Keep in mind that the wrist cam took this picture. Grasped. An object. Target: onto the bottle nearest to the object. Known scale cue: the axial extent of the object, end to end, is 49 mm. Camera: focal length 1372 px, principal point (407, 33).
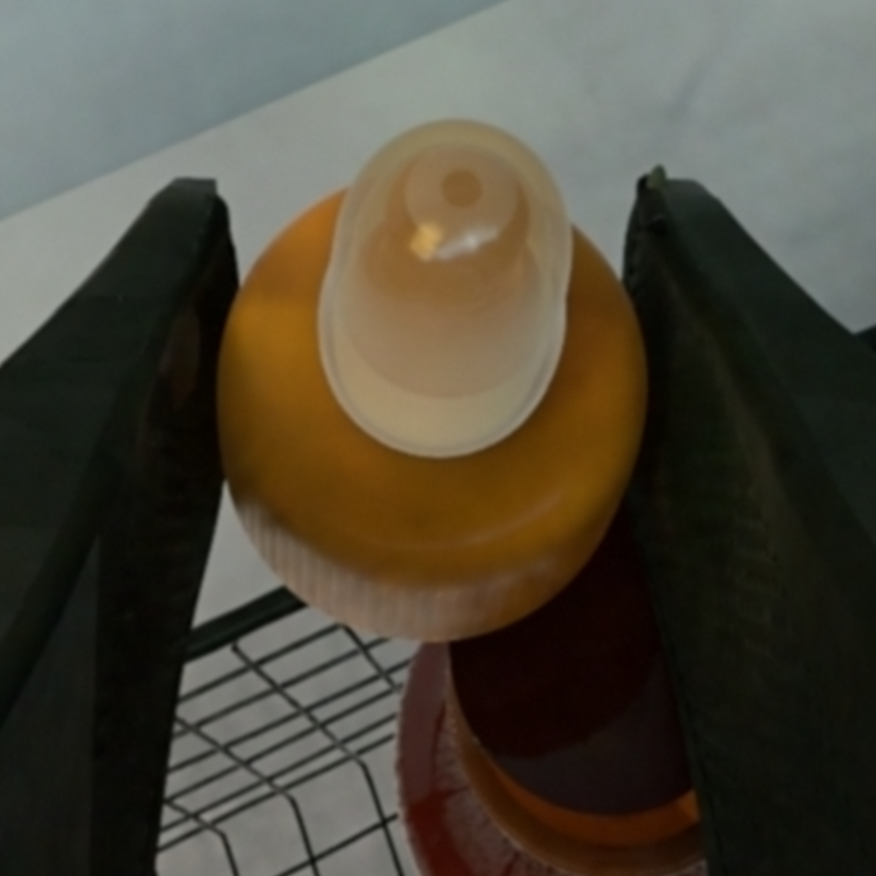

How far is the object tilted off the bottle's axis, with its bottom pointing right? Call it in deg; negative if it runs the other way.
-9
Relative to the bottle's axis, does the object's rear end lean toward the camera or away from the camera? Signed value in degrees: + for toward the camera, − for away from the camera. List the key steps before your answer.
Bottom at (424, 425)
30 mm back along its center line: (437, 289)
If it were straight, that would be at (346, 245)
The difference has a component of 67.2 px toward the camera
At about 13.84 px/mm, that's 67.2 / 13.84 = 4.9 mm
Its rear end leans asin(4.9 / 30) = 9° that way, so its bottom points away from the camera
Answer: +9
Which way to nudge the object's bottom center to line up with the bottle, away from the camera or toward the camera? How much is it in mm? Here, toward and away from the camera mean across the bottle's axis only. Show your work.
Bottom at (424, 425), bottle at (599, 642)
Gap along the axis ≈ 12.2 mm
Pushed straight on, it lands at (447, 478)
Its miss has a component of 207.2 px away from the camera
Scale that way ≈ 12.11 px/mm
Offset = 207.2 / 12.11 = 17.1 mm
Answer: Toward, 17.1 mm
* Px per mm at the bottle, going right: 12.4
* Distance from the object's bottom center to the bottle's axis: 18.6 mm
